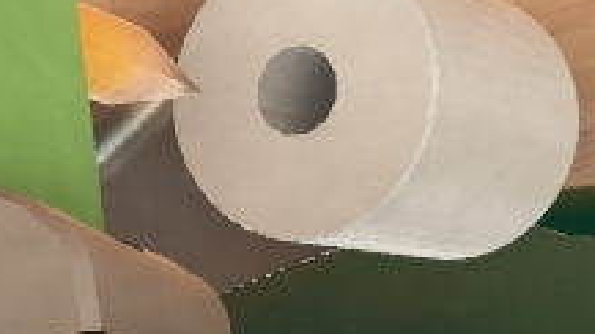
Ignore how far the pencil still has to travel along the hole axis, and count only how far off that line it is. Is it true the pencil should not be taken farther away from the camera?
Yes

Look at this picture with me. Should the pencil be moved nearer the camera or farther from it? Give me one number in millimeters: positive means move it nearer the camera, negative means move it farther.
+0.7 mm

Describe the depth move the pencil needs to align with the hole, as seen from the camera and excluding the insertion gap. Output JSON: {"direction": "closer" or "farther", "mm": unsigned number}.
{"direction": "closer", "mm": 0.7}

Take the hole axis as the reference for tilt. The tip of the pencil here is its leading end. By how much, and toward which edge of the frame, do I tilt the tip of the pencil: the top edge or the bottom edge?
5° toward the top edge

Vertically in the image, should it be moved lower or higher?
Higher
